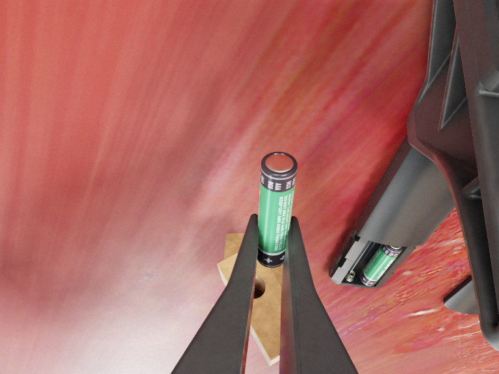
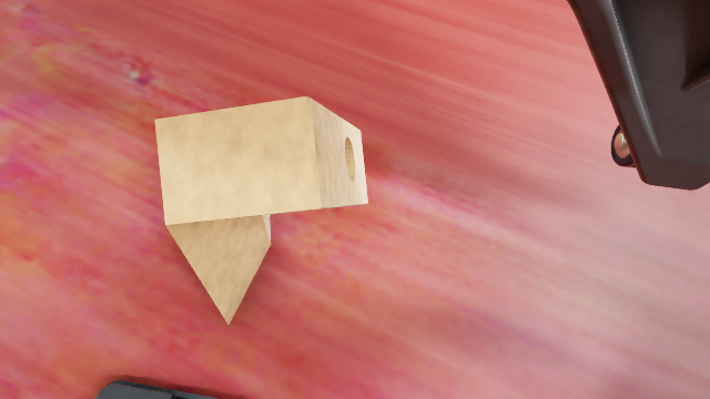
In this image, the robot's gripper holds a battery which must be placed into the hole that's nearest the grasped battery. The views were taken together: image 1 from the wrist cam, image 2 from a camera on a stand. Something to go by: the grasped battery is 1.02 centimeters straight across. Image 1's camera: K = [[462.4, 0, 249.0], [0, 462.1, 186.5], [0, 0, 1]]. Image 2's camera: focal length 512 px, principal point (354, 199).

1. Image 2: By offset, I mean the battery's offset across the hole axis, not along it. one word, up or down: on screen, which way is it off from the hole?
down
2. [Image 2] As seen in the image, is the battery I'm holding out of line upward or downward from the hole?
downward
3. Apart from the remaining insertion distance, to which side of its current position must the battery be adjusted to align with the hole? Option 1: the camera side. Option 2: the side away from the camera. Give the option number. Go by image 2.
2
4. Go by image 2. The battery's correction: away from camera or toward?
Away from the camera.
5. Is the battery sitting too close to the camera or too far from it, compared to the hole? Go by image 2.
Too close
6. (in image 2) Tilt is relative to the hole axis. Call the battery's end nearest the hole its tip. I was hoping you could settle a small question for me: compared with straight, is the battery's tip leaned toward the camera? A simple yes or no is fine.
Yes
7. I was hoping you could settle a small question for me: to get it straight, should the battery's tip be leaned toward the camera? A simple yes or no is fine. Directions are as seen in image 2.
No
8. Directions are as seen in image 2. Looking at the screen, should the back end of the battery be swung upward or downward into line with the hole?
upward
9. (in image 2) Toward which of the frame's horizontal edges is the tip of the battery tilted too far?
Toward the top edge
